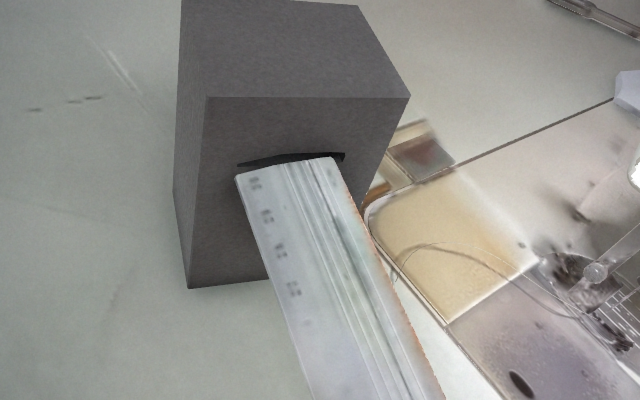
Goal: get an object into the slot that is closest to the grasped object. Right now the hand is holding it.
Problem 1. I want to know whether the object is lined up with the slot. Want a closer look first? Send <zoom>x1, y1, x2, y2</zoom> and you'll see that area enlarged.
<zoom>150, 110, 420, 380</zoom>
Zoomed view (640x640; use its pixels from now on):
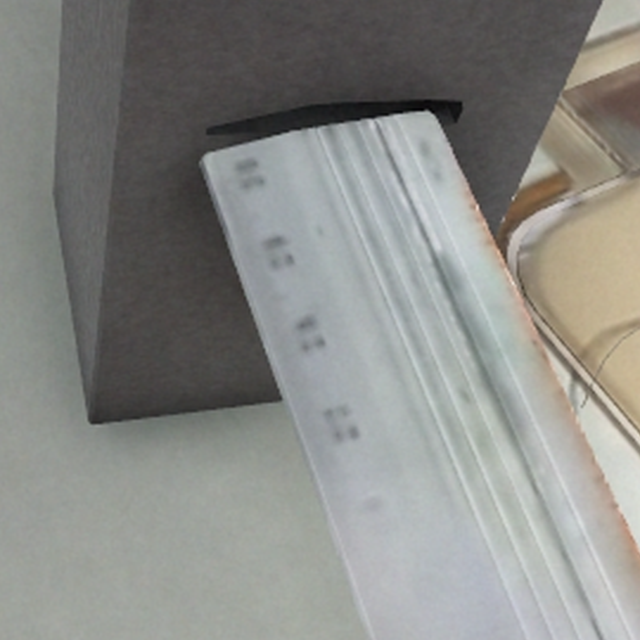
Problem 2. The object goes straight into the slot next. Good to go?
Not yet. Tilt the object's tail end 3 degrees left and 10 degrees towards the camera, pivoting on its leading end. Move the object 2.6 mm right and 2.8 mm away from the camera. Then push it straight in.
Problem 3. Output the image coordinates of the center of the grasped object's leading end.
(320, 130)
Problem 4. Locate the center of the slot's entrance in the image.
(340, 116)
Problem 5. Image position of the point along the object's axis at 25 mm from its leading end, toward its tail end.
(398, 319)
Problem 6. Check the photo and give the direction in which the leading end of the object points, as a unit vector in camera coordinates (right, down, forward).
[-0.36, -0.82, 0.44]
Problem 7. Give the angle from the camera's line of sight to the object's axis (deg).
59
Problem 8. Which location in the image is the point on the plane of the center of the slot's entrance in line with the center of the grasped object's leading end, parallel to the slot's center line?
(313, 108)
